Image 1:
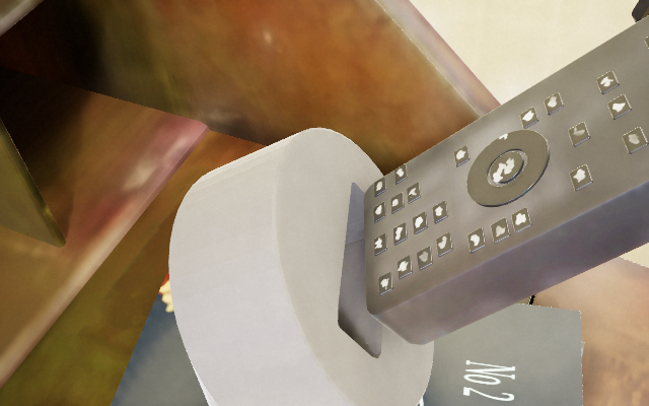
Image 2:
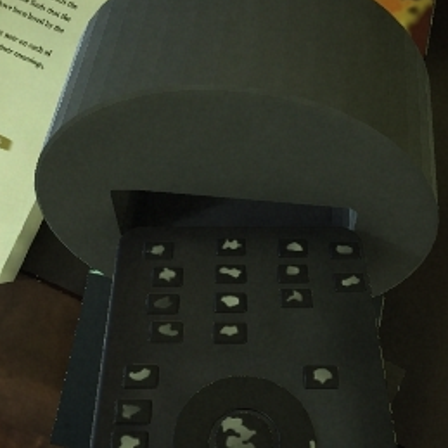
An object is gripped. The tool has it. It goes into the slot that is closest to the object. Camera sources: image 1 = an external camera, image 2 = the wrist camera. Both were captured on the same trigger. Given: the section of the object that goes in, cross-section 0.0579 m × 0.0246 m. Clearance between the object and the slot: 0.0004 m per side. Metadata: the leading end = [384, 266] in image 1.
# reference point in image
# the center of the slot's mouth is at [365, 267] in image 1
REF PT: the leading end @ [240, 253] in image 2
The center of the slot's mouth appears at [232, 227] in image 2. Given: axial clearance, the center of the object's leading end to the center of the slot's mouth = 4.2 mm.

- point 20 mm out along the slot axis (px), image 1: [419, 250]
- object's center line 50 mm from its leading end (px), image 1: [515, 196]
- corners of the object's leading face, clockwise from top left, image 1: [361, 192], [400, 226], [410, 349], [364, 315]
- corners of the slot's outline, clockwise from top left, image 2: [108, 187], [358, 208], [345, 264], [123, 244]
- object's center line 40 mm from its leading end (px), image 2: [242, 401]
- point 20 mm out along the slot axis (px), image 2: [222, 299]
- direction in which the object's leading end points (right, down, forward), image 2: [-0.01, -0.73, 0.68]
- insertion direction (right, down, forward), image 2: [0.11, -0.81, 0.58]
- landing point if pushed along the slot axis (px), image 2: [241, 239]
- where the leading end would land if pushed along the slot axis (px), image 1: [373, 269]

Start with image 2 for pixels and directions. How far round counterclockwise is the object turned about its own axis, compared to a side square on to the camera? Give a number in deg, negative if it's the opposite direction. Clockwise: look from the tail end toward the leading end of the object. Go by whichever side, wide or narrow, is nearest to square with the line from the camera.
-1

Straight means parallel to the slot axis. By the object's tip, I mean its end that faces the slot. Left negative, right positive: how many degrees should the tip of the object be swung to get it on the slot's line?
6°

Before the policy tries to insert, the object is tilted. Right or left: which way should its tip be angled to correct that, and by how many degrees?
Right, 6 degrees

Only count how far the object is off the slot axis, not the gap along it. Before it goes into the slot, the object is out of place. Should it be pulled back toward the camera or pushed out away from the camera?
Pulled back

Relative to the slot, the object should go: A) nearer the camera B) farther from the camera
A

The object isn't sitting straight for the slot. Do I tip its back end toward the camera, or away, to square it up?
Away

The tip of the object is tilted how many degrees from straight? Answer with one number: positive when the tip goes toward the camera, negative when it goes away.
-8°

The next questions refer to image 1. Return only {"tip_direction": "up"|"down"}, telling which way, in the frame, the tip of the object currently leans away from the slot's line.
{"tip_direction": "down"}

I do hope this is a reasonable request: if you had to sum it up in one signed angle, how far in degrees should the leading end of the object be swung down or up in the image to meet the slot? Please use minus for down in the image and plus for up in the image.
+10°
